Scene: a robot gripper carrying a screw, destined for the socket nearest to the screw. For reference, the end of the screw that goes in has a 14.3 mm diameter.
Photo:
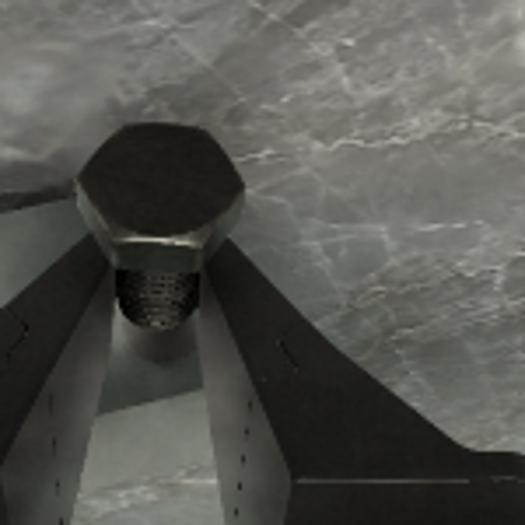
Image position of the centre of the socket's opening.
[164, 329]
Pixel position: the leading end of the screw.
[157, 299]
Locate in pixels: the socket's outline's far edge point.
[160, 296]
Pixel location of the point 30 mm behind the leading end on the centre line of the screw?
[161, 193]
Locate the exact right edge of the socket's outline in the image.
[205, 324]
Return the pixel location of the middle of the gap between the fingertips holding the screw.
[167, 247]
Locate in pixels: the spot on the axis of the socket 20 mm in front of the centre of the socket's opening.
[156, 260]
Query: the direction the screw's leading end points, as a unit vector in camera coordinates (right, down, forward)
[-0.08, 0.58, 0.81]
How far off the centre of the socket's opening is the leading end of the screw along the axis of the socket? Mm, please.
19 mm
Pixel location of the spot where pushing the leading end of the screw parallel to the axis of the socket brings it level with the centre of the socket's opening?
[164, 362]
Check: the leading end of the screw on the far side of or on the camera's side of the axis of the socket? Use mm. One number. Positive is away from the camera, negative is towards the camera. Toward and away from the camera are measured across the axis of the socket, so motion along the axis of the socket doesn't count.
-8
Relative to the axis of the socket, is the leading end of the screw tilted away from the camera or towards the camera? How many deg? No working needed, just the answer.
Away, 8°
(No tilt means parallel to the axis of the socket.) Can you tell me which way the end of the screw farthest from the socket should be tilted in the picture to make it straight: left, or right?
Left
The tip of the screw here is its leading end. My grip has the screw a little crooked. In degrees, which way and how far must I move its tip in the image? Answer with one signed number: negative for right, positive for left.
-4°
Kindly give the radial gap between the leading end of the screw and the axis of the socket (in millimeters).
8 mm
